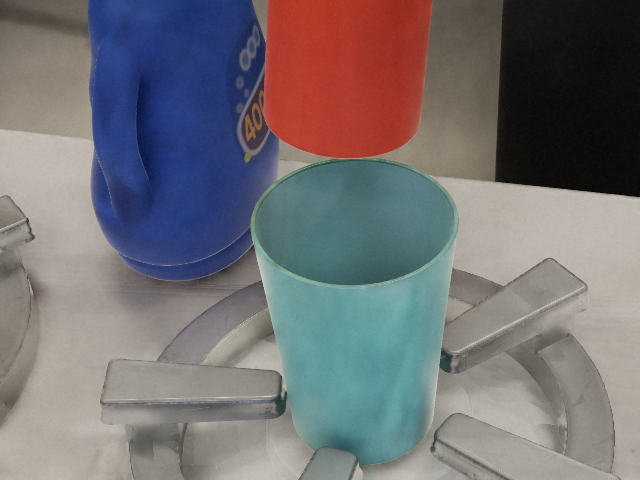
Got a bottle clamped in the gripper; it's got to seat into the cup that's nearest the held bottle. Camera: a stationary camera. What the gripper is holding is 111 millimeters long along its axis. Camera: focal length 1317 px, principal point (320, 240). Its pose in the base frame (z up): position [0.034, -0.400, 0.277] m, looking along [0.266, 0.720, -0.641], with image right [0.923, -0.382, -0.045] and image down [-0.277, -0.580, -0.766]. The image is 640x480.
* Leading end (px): (341, 119)
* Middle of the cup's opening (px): (354, 218)
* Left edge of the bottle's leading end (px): (263, 115)
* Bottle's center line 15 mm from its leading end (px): (345, 59)
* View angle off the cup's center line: 51°
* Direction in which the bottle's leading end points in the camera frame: [-0.05, 0.81, 0.59]
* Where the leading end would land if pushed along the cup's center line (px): (346, 220)
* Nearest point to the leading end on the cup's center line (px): (350, 117)
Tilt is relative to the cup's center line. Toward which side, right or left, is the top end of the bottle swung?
right
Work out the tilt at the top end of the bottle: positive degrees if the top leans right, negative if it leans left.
+6°
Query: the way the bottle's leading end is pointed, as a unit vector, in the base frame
[-0.12, -0.03, -0.99]
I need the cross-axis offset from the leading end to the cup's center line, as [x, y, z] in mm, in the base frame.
[1.9, -0.3, 0.0]
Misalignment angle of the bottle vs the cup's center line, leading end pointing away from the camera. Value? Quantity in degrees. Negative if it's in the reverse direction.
-4
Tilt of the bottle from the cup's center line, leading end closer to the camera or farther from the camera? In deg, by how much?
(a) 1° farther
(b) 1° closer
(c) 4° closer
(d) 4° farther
c
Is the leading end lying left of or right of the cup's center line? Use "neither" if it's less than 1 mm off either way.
Left
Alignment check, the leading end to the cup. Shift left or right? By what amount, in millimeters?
1.9 mm right
